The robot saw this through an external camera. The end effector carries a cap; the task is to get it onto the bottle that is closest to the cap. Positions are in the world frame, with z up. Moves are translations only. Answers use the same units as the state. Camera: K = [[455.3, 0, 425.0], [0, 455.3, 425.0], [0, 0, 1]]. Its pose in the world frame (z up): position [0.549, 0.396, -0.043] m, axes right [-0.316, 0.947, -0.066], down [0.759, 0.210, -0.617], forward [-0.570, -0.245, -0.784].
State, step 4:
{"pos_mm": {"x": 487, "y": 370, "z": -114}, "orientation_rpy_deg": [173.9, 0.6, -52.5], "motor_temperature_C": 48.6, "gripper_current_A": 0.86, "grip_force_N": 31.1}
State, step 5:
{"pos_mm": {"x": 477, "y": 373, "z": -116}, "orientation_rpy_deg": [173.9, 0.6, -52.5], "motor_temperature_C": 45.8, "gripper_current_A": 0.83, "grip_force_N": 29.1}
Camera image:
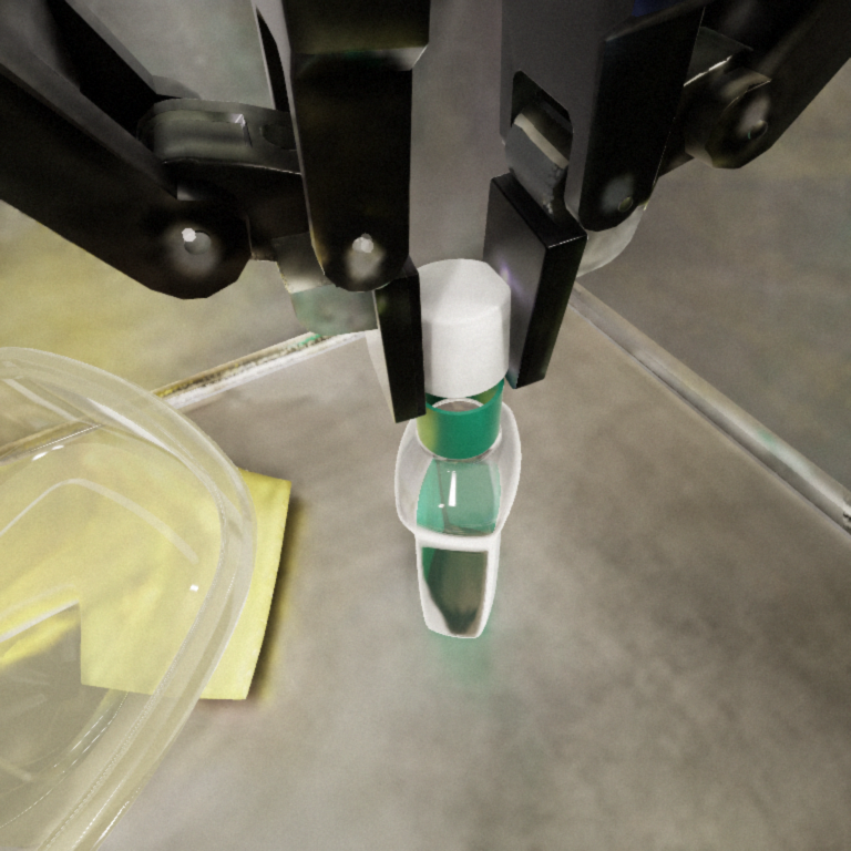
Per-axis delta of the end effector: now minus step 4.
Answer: {"x": -10, "y": 3, "z": -2}

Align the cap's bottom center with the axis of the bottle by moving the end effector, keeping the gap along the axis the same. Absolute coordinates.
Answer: {"x": 481, "y": 374, "z": -116}
